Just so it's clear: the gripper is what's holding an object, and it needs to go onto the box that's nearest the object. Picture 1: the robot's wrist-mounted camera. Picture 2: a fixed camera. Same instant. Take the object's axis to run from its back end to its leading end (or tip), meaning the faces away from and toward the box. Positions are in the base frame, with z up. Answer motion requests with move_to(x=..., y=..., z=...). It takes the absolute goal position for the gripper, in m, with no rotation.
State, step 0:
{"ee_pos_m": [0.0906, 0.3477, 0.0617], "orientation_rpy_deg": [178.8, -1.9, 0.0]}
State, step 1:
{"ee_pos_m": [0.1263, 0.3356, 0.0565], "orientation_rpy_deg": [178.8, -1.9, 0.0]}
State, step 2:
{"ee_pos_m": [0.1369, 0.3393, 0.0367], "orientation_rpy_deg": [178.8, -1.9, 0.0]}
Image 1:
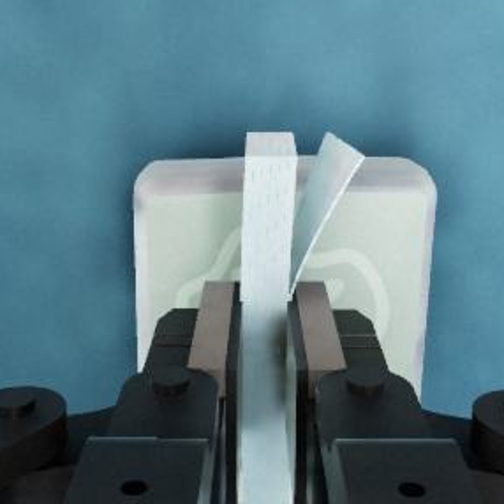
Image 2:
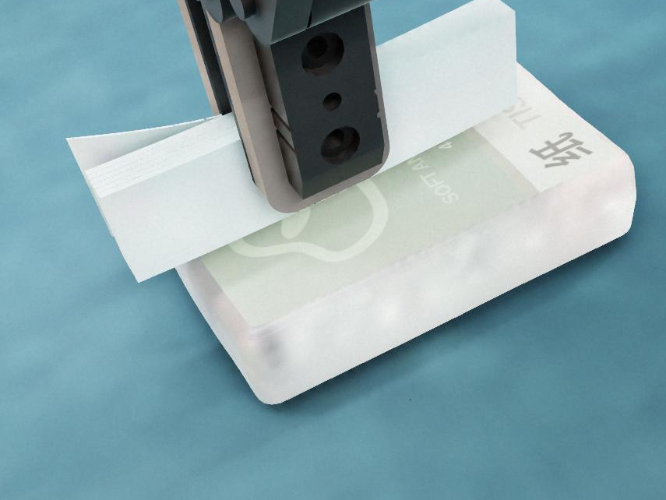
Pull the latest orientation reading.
[178.8, -1.9, 0.0]
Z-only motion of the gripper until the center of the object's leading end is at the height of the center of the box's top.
move_to(x=0.1369, y=0.3393, z=0.0333)
